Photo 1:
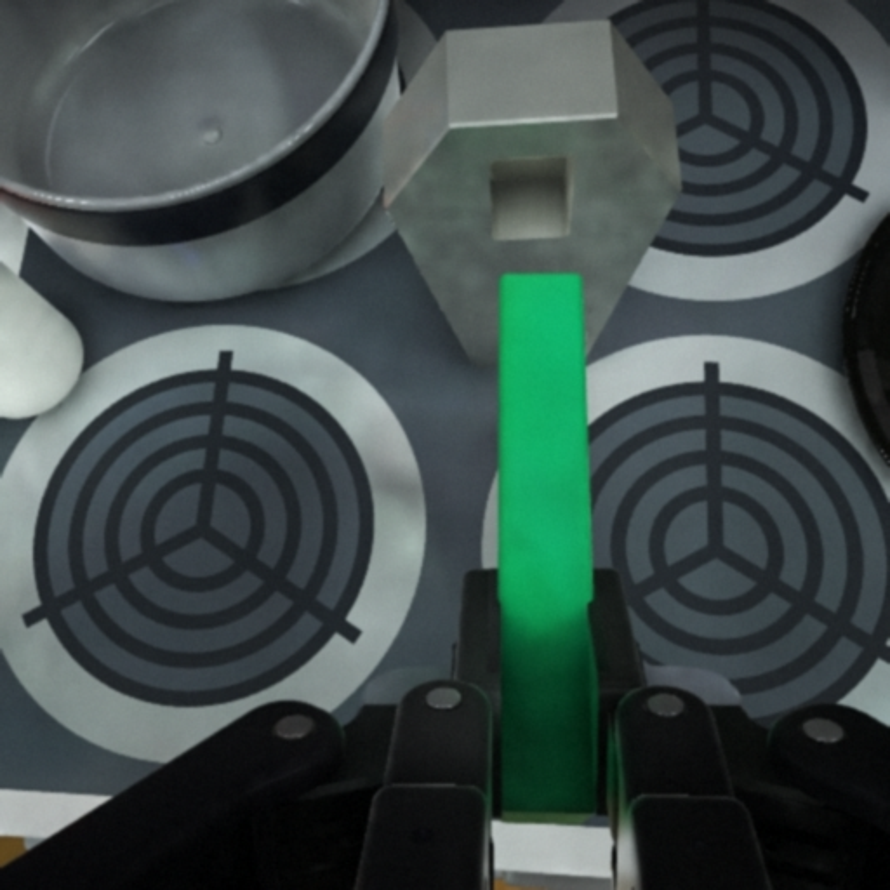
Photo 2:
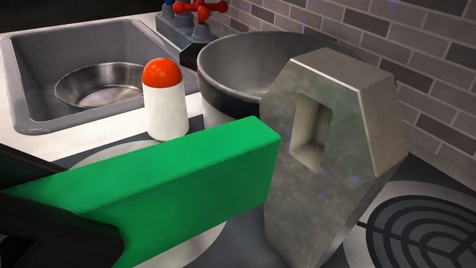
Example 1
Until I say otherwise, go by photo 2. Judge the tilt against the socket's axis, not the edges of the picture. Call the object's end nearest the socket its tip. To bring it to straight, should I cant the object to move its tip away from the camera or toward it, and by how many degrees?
Tip toward the camera, 2°

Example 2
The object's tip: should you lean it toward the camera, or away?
toward

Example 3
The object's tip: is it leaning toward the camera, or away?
away

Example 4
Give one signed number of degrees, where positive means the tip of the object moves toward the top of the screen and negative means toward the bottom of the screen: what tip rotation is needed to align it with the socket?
5

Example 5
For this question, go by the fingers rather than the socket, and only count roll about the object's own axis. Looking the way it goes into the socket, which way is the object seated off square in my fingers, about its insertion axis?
Clockwise
